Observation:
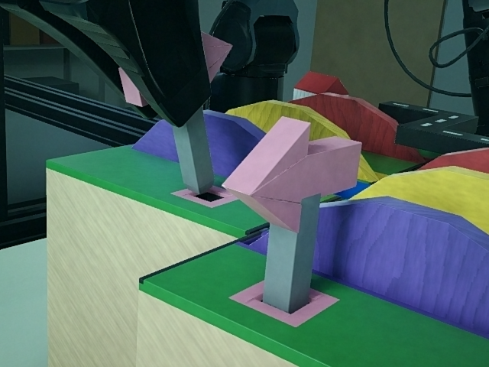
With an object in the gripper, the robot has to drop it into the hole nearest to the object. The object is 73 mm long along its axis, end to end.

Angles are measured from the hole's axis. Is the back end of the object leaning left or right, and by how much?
Left, 12°

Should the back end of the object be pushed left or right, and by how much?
Right, 12°

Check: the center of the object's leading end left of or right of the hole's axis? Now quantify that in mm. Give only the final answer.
Left, 3.9 mm

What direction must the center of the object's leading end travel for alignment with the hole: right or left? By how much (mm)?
Right, 3.9 mm

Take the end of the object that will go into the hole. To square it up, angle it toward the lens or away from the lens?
Toward the lens
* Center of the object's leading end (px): (200, 188)
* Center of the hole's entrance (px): (208, 194)
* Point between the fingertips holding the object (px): (177, 100)
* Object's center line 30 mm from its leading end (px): (189, 127)
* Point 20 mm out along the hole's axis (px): (211, 150)
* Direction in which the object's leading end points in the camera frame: [0.13, 0.85, 0.51]
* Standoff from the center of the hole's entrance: 1.7 mm
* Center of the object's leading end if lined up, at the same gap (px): (209, 191)
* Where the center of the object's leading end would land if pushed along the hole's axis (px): (200, 192)
